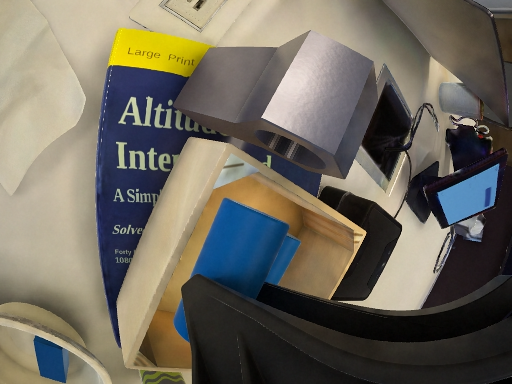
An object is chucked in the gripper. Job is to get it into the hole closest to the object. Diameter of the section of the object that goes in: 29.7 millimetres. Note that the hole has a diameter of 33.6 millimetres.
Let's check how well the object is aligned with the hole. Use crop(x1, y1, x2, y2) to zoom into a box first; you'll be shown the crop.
crop(120, 30, 400, 310)
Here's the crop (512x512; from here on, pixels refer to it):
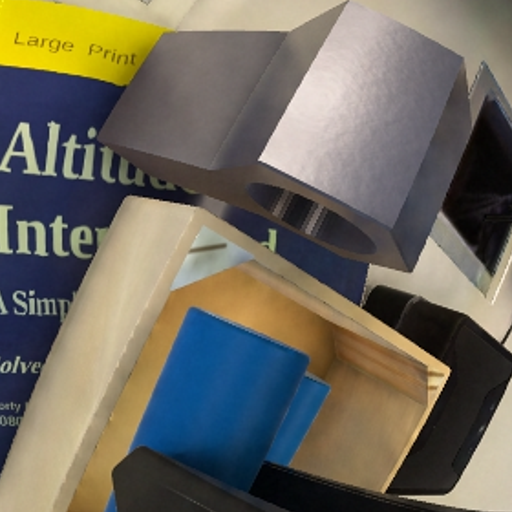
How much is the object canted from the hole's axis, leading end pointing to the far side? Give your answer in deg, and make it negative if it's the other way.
2
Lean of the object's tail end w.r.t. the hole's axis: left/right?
right
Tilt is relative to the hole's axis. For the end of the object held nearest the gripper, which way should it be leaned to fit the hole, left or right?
left
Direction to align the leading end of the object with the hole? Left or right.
right
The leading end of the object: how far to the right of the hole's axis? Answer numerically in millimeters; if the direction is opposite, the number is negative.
-0.6
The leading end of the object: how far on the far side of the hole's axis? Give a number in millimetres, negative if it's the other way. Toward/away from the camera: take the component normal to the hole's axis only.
-2.3
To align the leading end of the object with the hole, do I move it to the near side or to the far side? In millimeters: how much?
far side, 2.3 mm
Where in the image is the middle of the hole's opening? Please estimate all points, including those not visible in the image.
[310, 220]
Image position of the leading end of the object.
[251, 330]
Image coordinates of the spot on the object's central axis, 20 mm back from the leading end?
[215, 411]
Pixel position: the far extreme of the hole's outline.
[304, 232]
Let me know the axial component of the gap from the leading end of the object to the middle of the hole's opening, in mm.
28.3 mm
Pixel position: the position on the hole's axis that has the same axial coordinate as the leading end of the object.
[253, 331]
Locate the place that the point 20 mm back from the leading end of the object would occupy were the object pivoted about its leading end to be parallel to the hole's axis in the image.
[210, 408]
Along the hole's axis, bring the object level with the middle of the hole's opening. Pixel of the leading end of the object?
[308, 217]
